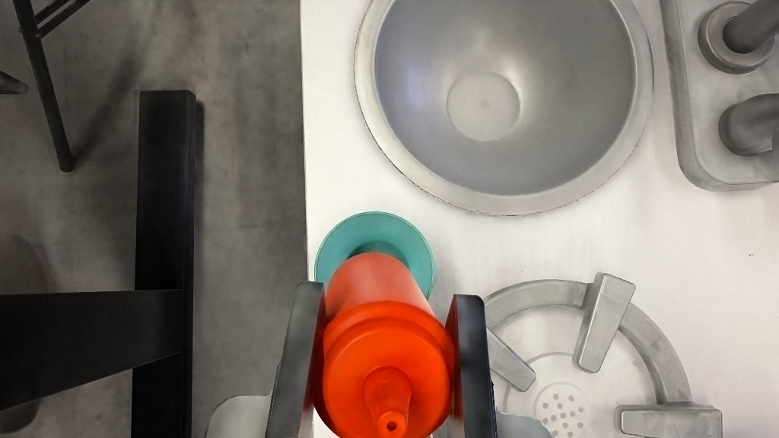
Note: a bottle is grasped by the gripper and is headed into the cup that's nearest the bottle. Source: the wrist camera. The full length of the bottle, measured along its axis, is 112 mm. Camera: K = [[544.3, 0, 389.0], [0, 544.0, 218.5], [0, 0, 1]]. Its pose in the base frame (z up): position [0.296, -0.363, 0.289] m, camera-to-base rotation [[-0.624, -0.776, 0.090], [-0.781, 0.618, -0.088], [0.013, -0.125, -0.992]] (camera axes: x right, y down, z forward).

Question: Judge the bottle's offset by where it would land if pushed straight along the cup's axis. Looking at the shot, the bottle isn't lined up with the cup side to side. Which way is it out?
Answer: Left

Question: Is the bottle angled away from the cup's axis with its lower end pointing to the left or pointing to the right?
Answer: left

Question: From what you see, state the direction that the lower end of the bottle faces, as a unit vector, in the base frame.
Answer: [0.19, -0.08, -0.98]

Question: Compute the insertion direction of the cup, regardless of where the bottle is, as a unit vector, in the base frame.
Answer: [0.00, 0.00, -1.00]

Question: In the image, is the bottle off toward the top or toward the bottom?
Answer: Bottom

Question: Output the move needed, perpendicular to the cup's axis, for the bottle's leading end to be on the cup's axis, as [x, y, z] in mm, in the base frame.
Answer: [7.5, -6.9, 0.0]

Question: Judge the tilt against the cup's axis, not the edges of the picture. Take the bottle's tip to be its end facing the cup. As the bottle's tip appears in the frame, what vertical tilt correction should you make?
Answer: Tip tilted down

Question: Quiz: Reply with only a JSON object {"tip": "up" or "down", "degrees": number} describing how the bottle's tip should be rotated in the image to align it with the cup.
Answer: {"tip": "down", "degrees": 11}
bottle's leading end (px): (372, 296)
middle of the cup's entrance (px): (374, 271)
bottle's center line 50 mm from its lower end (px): (378, 333)
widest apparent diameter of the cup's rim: 116 px
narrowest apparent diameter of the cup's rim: 114 px
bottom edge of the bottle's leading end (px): (371, 341)
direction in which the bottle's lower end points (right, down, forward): [-0.07, -0.07, 1.00]
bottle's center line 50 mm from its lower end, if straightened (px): (368, 299)
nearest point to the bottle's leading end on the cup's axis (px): (374, 270)
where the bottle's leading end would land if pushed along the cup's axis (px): (372, 296)
